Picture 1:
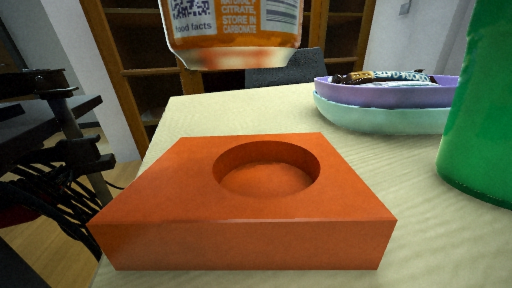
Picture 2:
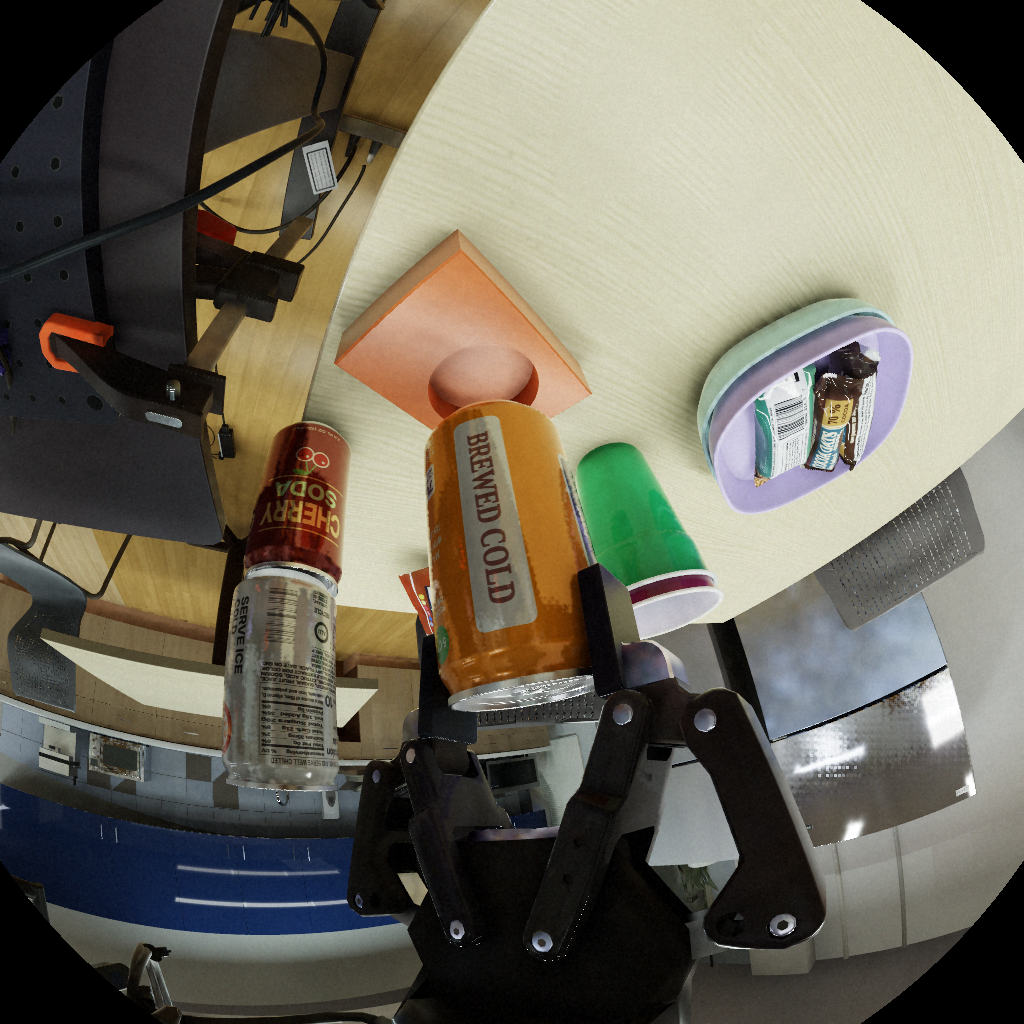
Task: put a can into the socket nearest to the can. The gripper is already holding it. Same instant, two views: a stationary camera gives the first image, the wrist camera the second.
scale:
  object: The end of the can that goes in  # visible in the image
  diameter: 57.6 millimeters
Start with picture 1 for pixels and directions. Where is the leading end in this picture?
(237, 67)
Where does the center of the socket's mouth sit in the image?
(265, 161)
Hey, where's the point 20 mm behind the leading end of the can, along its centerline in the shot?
(234, 17)
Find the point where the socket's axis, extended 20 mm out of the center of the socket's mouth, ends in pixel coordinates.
(264, 128)
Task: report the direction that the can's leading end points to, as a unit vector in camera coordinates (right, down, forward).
[0.02, 0.91, 0.42]
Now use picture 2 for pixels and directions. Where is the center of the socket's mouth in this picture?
(483, 389)
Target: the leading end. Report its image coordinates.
(489, 438)
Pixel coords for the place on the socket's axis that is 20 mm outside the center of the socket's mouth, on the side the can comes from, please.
(488, 415)
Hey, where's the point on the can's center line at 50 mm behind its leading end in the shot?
(508, 541)
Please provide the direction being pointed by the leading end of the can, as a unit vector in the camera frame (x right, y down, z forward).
[-0.16, -0.84, 0.53]
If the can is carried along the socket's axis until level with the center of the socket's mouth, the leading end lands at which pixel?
(479, 370)
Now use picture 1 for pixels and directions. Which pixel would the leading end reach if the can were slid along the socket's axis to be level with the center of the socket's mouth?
(245, 156)
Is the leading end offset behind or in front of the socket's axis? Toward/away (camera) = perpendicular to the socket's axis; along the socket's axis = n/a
behind
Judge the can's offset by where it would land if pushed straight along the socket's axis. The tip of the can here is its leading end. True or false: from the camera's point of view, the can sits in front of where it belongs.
False
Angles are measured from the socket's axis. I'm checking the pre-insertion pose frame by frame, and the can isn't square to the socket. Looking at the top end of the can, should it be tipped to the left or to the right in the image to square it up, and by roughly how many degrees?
To the left, about 2°
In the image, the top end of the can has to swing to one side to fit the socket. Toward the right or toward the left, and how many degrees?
Toward the left, 2°
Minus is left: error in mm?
-11.5 mm
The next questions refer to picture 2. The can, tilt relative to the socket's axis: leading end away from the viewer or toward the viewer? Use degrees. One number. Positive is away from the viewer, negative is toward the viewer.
-1
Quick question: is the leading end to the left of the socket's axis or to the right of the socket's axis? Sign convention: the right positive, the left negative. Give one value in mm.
-0.9
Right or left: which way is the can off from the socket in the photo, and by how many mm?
Left, 0.9 mm
